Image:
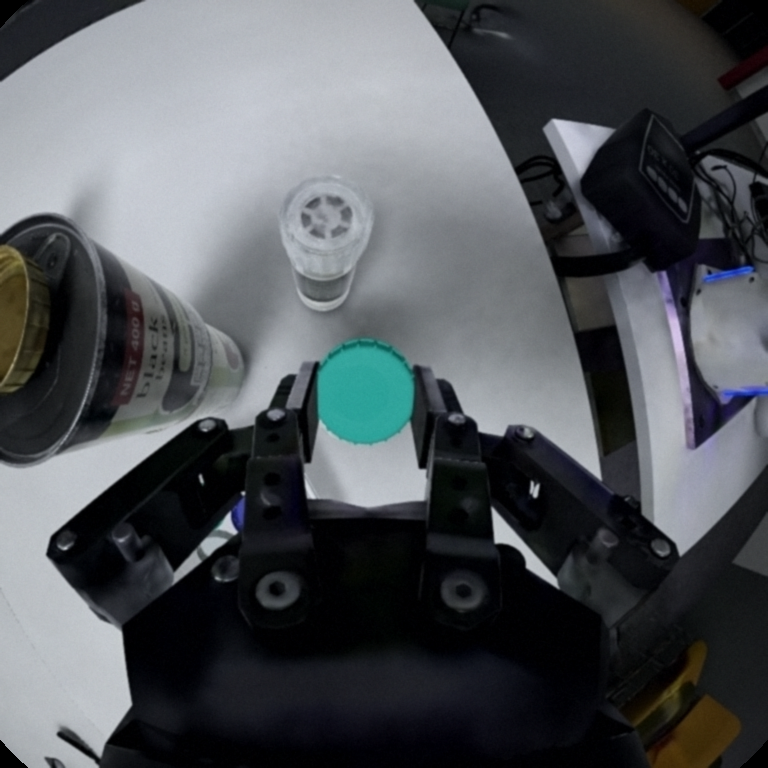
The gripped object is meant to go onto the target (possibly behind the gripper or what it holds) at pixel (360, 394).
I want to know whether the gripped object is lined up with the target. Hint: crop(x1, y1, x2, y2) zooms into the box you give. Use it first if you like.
crop(260, 300, 450, 490)
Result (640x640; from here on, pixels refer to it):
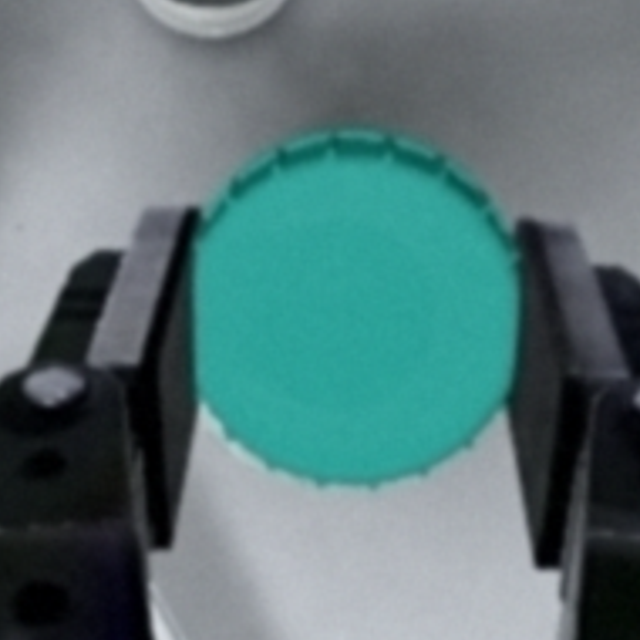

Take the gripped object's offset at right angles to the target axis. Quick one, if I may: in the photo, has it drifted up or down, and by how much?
Up, 2.4 mm

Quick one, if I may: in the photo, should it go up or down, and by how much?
Down, 2.4 mm

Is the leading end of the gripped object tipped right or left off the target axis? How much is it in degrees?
6° right

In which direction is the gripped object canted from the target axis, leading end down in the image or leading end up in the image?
Up

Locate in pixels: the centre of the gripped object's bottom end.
x=352, y=300

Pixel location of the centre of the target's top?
x=339, y=318

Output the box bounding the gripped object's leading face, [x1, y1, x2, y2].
[184, 130, 521, 458]

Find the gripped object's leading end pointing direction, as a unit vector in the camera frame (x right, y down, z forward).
[-0.05, -0.27, 0.96]

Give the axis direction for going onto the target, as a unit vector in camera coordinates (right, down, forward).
[-0.17, 0.01, 0.99]

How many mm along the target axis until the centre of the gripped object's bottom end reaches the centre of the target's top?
Unclear from nearly end-on: probably 15 to 32 mm. A look from the side would help.

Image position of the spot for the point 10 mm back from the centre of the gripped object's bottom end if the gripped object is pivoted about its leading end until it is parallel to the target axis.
x=363, y=301

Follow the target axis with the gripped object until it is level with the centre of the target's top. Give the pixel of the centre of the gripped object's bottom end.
x=336, y=300
